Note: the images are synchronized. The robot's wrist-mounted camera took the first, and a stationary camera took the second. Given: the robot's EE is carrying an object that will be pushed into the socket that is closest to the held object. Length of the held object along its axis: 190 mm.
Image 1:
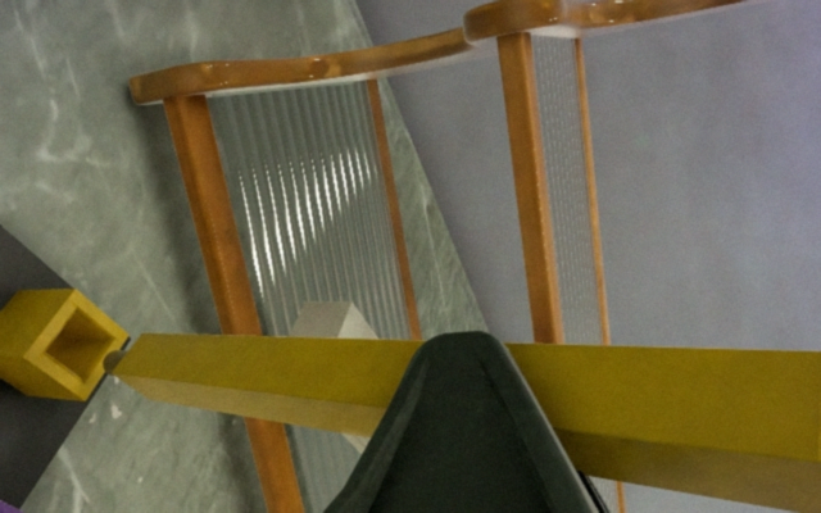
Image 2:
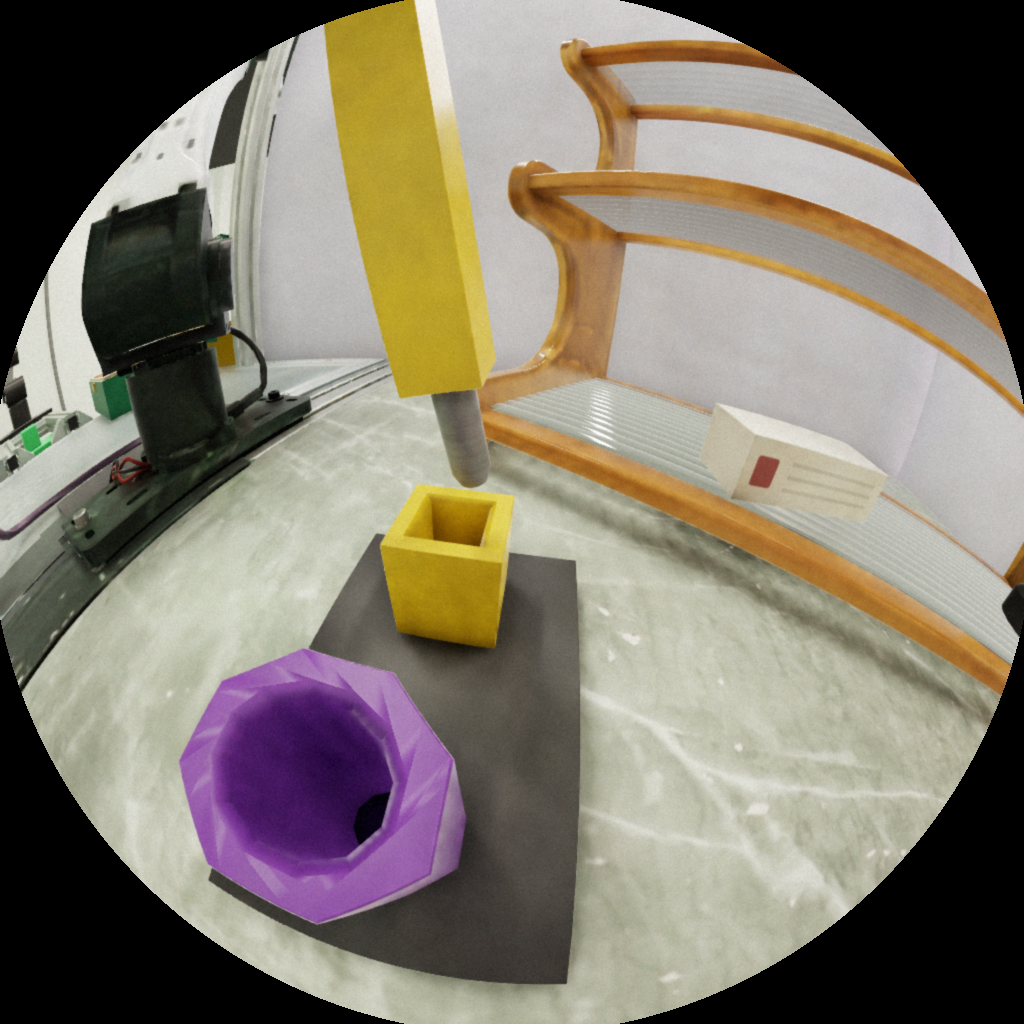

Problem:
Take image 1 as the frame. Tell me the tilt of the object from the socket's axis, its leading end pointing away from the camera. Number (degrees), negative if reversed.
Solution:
14.0
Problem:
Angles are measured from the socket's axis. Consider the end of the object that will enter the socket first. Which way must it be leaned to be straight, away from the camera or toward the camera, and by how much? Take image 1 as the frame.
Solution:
Toward the camera, 14.0°
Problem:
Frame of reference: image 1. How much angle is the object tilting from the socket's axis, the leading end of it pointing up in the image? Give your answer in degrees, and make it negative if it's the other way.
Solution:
0.9
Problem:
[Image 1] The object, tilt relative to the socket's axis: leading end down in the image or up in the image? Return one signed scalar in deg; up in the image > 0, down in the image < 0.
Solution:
0.9
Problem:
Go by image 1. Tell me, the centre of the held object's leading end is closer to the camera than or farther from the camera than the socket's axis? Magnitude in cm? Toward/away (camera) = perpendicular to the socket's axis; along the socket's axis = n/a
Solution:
Farther, 0.29 cm
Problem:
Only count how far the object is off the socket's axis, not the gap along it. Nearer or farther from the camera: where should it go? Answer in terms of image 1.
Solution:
nearer
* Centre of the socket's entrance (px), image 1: (80, 345)
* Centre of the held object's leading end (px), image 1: (111, 362)
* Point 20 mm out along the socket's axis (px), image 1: (123, 346)
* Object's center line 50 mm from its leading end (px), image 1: (196, 371)
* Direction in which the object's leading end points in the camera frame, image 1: [-0.76, 0.07, 0.65]
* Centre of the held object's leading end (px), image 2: (474, 480)
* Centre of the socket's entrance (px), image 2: (453, 517)
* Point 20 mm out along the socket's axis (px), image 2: (453, 435)
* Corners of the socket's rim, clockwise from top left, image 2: (428, 494), (494, 502), (483, 545), (406, 534)
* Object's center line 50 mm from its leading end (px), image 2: (417, 218)
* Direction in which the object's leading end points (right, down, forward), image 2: [0.13, 0.75, 0.65]
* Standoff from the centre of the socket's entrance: 1.19 cm
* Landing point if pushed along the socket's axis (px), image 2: (472, 527)
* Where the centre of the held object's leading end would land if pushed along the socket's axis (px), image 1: (86, 361)
